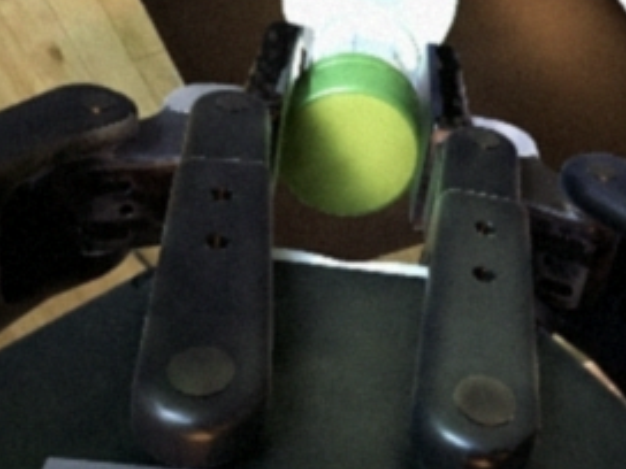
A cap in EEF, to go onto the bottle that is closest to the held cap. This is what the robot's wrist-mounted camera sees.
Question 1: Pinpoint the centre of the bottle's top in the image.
(361, 102)
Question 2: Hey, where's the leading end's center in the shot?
(352, 115)
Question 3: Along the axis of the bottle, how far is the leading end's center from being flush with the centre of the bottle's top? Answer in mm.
2.8 mm
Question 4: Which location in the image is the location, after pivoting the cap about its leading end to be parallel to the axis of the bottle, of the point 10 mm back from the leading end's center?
(350, 139)
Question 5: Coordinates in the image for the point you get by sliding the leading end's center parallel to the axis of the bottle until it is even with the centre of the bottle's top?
(353, 108)
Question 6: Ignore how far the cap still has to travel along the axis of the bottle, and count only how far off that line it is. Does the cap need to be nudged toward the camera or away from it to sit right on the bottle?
Toward it
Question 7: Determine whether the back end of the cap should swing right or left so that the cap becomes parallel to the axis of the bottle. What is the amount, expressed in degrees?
0°
